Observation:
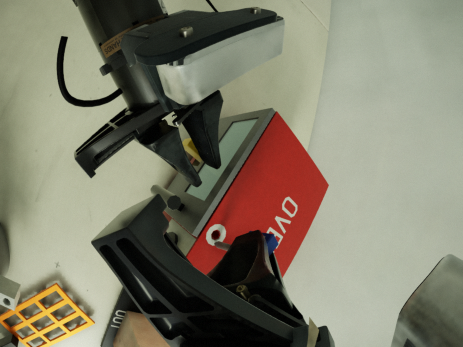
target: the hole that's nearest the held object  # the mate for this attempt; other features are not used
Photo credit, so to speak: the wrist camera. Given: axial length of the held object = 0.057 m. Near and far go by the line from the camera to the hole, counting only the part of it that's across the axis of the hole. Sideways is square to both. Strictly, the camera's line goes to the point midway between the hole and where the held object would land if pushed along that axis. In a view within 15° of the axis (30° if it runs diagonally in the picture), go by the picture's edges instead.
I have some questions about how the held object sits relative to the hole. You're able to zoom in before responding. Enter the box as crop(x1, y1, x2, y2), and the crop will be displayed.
crop(170, 190, 270, 290)
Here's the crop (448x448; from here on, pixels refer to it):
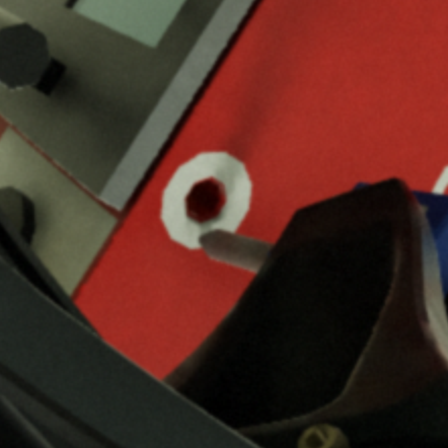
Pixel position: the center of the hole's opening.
(207, 200)
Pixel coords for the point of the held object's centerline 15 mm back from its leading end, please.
(248, 253)
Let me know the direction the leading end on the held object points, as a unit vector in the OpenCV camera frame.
[-0.63, 0.09, 0.78]
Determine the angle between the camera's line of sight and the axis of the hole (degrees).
37 degrees
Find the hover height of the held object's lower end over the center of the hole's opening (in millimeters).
1.0 mm
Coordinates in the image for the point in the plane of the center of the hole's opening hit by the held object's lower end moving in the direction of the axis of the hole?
(199, 237)
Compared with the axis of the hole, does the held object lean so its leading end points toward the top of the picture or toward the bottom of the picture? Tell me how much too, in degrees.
down, 11 degrees
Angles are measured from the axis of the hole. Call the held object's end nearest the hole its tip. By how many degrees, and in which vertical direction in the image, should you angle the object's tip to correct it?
11° up
